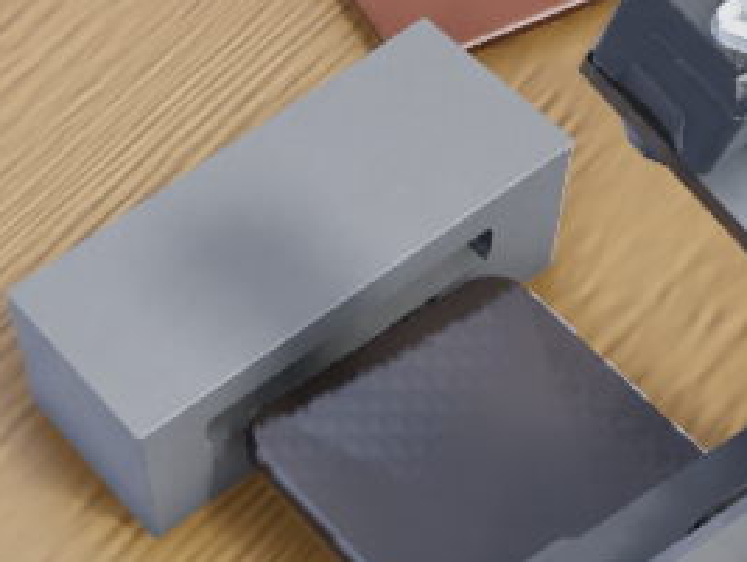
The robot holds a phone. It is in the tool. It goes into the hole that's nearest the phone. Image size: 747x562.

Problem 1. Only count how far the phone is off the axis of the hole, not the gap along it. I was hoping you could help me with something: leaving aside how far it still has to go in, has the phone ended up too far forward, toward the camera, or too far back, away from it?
back
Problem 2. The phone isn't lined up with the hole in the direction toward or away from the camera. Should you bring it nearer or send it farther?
Nearer
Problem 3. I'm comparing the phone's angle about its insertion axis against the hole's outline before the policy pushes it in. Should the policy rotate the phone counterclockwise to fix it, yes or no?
Yes.
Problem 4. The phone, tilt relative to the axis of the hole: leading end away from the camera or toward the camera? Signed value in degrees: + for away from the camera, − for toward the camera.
-0.7
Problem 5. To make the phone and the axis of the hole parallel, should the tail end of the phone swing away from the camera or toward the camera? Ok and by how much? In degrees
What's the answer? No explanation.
0.7° toward
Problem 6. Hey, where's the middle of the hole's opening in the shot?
(351, 337)
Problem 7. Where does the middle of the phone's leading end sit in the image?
(365, 349)
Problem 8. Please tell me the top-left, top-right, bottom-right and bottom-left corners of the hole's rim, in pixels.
(205, 423), (494, 224), (490, 257), (208, 451)
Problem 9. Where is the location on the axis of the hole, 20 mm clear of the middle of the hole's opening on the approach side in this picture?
(414, 399)
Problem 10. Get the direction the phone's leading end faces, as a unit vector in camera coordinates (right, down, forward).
[-0.55, -0.69, 0.47]
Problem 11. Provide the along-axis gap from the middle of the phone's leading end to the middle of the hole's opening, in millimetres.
1.8
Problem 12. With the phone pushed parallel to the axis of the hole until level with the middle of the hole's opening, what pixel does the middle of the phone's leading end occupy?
(359, 344)
